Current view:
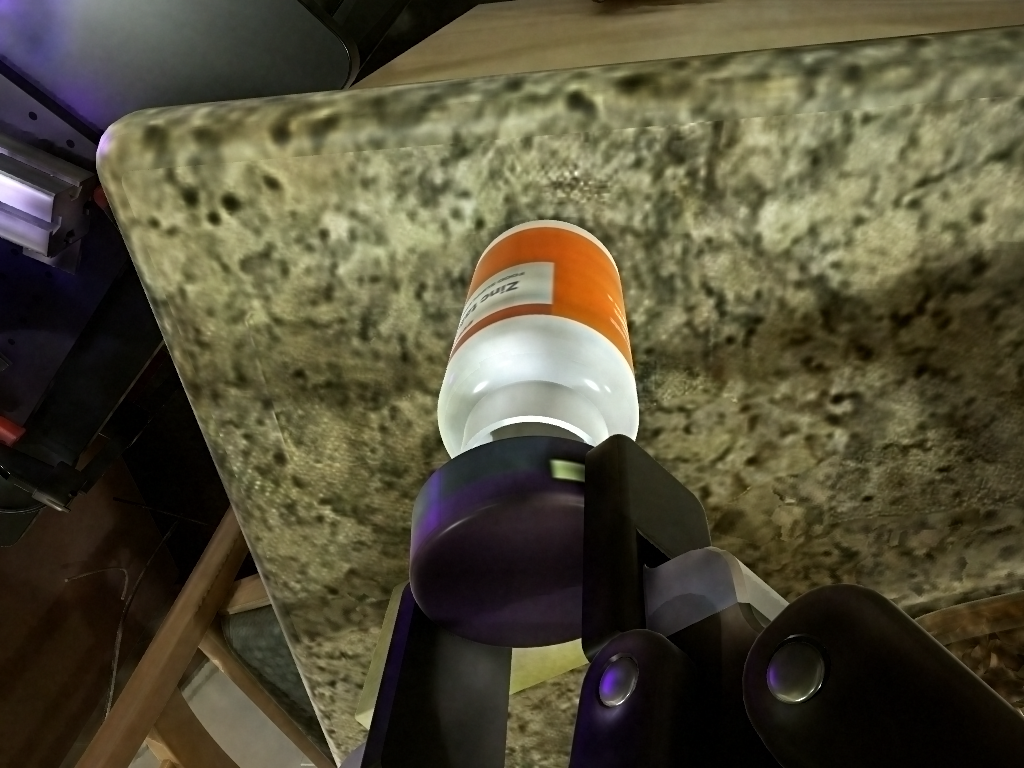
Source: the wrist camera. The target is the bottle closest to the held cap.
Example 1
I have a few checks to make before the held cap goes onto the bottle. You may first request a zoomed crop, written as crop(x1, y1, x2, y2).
crop(220, 90, 830, 700)
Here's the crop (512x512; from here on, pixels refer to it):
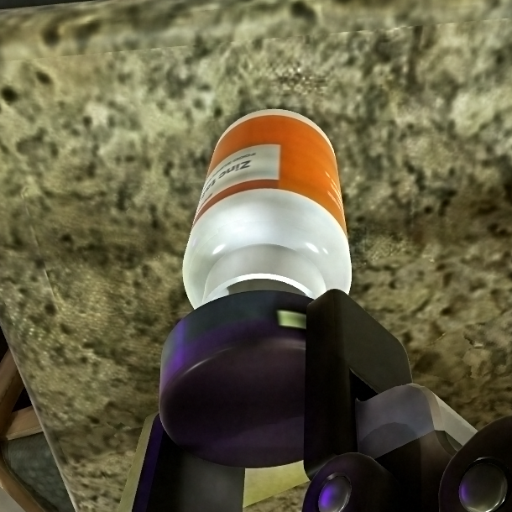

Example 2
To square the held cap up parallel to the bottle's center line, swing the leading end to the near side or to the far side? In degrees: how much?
far side, 6.5°

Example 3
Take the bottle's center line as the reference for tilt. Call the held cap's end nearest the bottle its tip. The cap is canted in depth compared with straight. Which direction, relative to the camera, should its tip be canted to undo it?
Away from the camera

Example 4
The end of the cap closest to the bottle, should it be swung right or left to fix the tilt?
It should be swung right.

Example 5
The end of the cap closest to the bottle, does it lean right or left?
It leans left.

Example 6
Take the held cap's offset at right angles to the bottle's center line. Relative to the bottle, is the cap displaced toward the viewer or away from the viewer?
Toward the viewer
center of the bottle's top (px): x=262, y=326
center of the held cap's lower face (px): x=257, y=358
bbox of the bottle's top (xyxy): [199, 273, 327, 373]
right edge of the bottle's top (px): x=328, y=331
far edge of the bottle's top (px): x=259, y=374
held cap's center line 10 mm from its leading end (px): x=262, y=398
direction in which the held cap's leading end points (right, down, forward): [-0.07, -0.63, 0.78]
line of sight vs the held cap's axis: 50.0°
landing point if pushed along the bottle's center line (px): x=264, y=275
